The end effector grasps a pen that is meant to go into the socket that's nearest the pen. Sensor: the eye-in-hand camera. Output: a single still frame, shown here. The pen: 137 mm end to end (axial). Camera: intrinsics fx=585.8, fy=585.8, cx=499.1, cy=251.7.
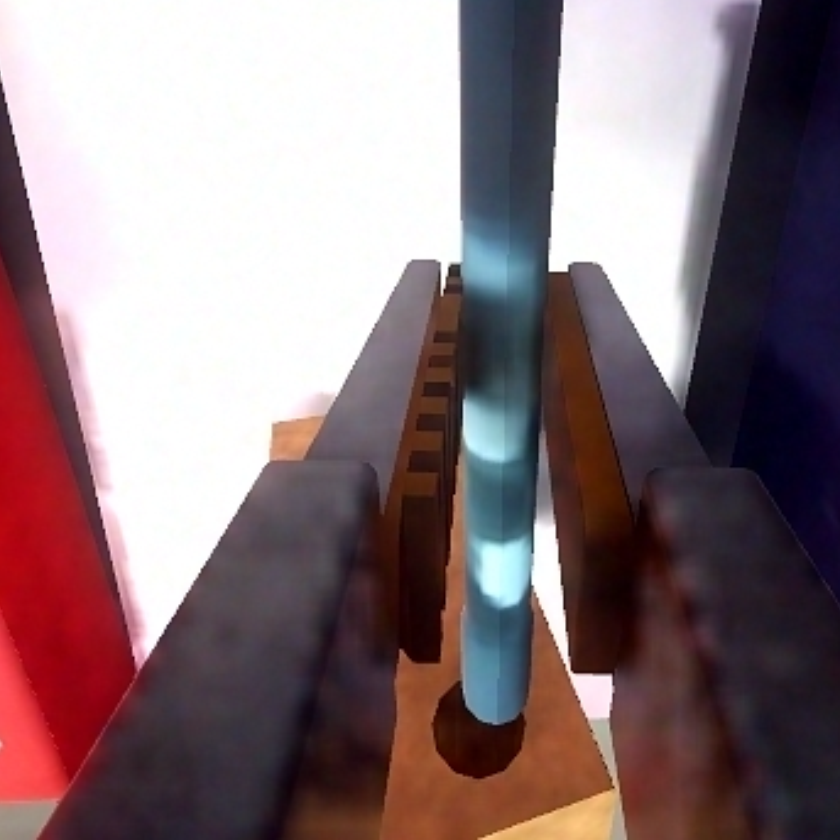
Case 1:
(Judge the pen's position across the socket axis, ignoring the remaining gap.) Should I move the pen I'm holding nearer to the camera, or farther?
I should move it farther.
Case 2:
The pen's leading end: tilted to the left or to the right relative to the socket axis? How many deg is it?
1° right
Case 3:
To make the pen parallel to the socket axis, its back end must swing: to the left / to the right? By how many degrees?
1° right
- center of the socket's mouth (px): (478, 723)
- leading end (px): (496, 691)
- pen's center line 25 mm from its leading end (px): (498, 587)
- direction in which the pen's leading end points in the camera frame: [-0.02, 0.92, 0.40]
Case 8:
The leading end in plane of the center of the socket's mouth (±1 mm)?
no
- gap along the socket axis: 12.1 mm
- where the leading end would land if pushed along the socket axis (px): (493, 739)
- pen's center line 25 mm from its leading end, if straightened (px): (501, 580)
